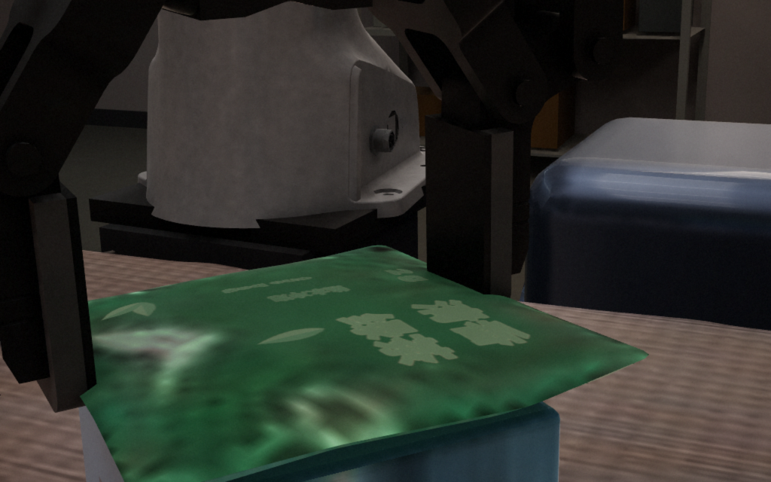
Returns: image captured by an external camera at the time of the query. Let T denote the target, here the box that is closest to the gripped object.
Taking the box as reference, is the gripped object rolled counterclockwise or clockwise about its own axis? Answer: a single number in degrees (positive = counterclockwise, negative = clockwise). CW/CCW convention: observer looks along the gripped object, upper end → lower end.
0
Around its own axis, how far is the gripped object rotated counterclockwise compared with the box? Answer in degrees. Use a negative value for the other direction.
0
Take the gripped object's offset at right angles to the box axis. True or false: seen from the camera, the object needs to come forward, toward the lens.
False
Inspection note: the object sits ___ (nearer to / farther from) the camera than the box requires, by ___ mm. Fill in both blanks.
Nearer to, 4.4 mm
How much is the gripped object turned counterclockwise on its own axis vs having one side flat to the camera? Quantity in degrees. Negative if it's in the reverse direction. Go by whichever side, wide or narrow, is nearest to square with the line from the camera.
21
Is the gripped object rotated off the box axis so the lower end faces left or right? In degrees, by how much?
2 degrees right
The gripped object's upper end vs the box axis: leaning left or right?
left
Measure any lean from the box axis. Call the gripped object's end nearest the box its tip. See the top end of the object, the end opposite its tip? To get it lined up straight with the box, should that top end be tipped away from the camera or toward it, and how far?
Toward the camera, 2 degrees.
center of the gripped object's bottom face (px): [305, 351]
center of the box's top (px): [293, 369]
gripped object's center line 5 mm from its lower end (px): [303, 326]
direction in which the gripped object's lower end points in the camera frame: [0.05, 0.97, 0.25]
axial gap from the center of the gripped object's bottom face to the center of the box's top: 5.2 mm
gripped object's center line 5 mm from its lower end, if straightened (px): [304, 326]
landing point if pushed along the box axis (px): [306, 377]
